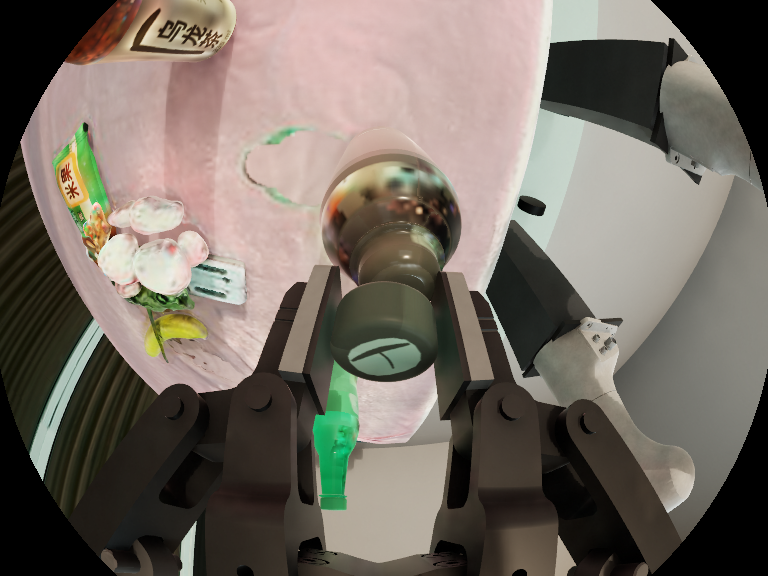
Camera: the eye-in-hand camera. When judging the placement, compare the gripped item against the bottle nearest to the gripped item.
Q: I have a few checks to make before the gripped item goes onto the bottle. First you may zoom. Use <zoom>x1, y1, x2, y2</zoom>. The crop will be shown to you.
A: <zoom>300, 230, 490, 420</zoom>
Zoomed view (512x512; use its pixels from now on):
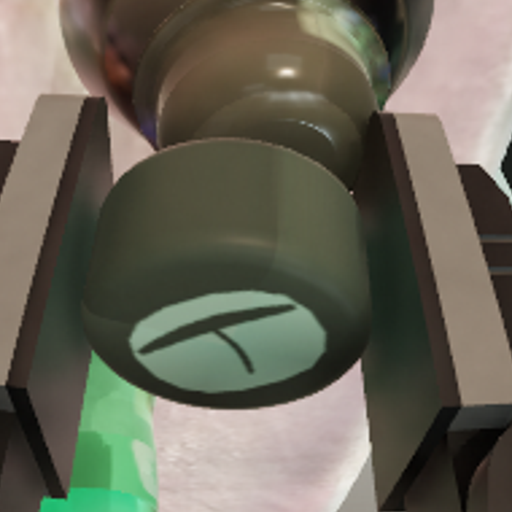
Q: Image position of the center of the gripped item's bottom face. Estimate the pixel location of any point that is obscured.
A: (231, 232)
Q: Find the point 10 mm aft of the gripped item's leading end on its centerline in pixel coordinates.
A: (230, 303)
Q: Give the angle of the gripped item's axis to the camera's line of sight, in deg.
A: 47 degrees
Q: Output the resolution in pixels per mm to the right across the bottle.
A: 9.0
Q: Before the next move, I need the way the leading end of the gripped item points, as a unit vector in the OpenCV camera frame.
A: [0.02, -0.66, 0.75]
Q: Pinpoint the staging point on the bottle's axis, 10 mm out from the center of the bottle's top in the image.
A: (287, 235)
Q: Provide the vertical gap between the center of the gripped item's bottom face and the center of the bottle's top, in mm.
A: 4.0 mm
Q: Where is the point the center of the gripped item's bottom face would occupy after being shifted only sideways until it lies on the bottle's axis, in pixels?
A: (279, 194)
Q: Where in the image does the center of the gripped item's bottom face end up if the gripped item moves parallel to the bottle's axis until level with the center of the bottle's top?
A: (229, 206)
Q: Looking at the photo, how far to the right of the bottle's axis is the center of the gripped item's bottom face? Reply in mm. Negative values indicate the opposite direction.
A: -5.7
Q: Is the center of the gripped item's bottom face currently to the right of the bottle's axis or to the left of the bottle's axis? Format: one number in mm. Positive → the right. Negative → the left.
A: -5.7
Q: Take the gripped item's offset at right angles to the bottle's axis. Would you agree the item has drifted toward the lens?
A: No
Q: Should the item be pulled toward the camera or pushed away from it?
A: pulled
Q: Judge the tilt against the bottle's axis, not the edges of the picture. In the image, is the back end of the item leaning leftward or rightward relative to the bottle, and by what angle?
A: Leftward, 5°
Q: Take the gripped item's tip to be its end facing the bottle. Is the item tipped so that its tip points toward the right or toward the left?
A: Its tip points toward the right.
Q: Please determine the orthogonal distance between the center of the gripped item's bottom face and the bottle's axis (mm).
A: 7.4 mm
